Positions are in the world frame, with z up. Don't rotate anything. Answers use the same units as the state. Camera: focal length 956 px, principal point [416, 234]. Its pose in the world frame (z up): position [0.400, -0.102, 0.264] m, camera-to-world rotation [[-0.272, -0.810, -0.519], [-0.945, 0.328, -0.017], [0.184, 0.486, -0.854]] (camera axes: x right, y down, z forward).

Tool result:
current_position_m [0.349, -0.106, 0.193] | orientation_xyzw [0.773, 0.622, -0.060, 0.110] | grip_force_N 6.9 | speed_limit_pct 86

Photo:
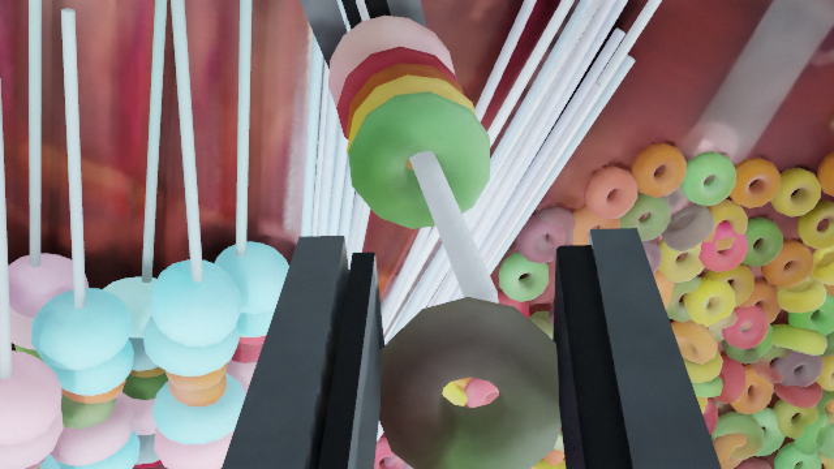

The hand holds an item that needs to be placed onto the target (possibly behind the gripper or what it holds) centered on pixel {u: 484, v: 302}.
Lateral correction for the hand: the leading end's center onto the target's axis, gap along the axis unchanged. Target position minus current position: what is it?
[0.004, -0.004, 0.000]
